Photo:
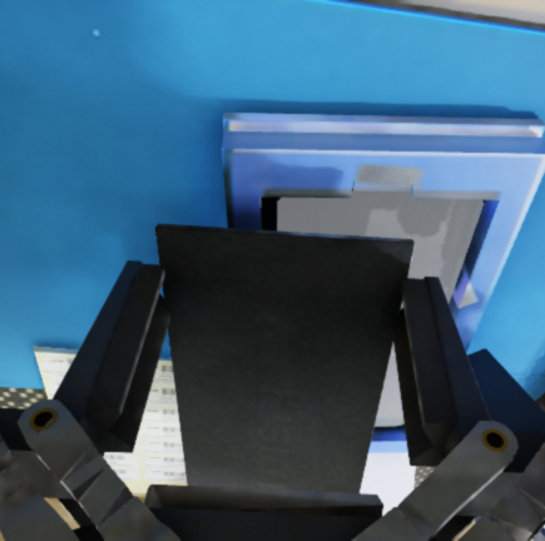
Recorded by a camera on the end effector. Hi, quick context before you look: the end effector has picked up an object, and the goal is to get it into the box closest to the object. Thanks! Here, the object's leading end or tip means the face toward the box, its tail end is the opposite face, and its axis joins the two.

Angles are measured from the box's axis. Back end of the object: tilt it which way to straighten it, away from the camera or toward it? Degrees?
Away from the camera, 9°
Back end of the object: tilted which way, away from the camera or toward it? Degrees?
Toward the camera, 9°
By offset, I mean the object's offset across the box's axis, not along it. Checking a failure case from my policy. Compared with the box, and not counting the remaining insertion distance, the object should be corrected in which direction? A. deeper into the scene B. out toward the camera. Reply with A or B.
A
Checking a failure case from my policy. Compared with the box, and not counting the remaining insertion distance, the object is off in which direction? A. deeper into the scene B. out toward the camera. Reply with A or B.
B
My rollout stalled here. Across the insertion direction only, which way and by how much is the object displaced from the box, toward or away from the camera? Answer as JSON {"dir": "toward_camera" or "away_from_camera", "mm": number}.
{"dir": "toward_camera", "mm": 3.4}
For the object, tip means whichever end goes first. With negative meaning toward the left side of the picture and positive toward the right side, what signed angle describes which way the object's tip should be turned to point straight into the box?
-3°
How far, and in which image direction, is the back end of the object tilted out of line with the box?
3° to the left
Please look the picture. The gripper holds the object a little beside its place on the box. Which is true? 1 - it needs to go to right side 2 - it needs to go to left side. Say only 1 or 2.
1
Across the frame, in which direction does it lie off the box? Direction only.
left
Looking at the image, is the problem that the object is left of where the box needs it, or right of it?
It's left of it.
